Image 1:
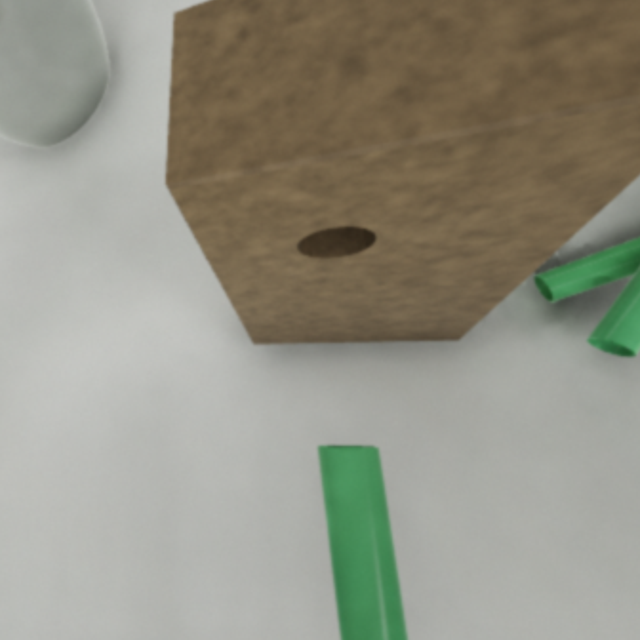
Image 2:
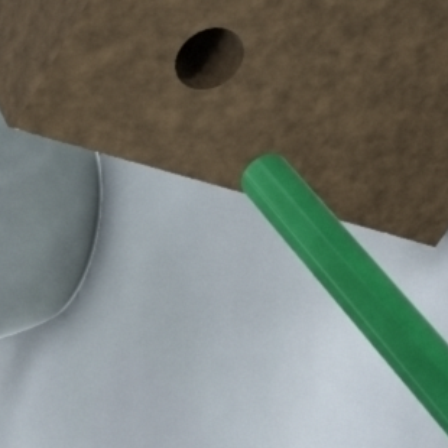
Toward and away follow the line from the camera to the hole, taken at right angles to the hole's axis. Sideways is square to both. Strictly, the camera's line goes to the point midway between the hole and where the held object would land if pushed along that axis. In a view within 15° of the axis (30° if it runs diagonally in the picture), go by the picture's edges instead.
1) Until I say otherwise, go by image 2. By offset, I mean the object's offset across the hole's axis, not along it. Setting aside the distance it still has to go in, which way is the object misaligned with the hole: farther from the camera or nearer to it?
Nearer

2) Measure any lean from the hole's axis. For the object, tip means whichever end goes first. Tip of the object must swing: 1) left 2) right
2

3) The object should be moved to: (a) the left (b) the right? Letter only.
b

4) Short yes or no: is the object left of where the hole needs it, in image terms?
Yes
